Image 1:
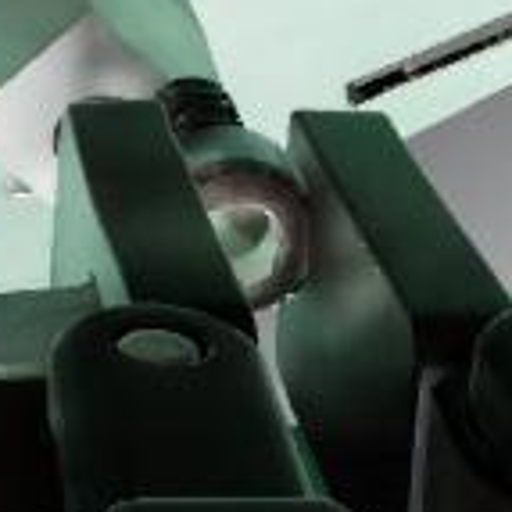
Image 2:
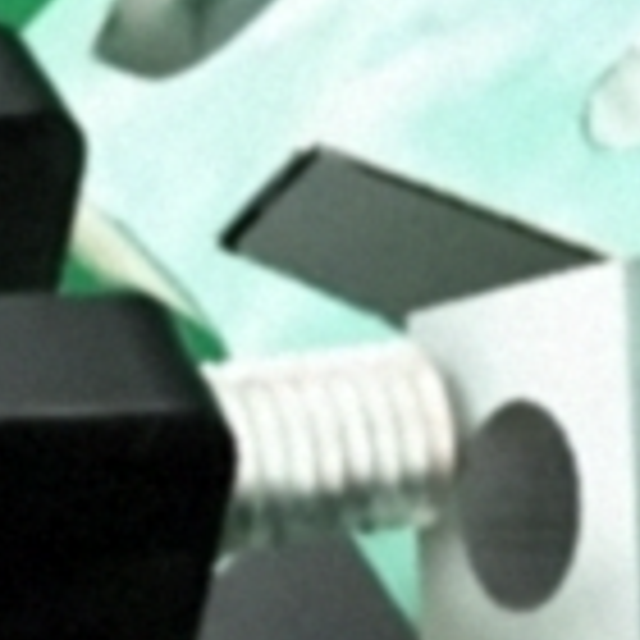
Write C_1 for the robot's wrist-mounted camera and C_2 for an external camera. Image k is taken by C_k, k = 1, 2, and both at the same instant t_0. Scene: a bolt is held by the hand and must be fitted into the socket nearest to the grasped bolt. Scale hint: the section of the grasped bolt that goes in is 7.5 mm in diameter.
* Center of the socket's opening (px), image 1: (102, 138)
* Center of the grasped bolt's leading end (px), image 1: (191, 120)
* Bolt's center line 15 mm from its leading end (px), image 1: (219, 193)
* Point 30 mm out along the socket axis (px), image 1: (152, 366)
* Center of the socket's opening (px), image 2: (519, 505)
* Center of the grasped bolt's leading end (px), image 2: (408, 434)
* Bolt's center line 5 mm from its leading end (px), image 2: (298, 449)
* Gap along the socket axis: 0.8 mm
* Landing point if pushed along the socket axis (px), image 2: (424, 435)
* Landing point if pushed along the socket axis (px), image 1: (189, 115)

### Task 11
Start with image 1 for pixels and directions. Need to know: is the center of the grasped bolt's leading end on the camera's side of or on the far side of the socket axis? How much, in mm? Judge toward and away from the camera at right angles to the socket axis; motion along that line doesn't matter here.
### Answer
0.3 mm to the camera's side

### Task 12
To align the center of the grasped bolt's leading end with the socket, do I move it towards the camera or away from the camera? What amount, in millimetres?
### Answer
0.3 mm away

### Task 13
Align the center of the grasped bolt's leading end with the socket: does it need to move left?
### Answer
Yes

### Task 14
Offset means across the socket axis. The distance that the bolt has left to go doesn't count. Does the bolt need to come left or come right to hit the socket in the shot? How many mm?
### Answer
Left, 7.3 mm

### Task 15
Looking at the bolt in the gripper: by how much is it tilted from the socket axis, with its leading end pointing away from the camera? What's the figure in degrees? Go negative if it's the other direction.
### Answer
+10

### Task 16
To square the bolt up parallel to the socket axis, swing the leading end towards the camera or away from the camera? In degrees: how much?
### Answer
10° towards
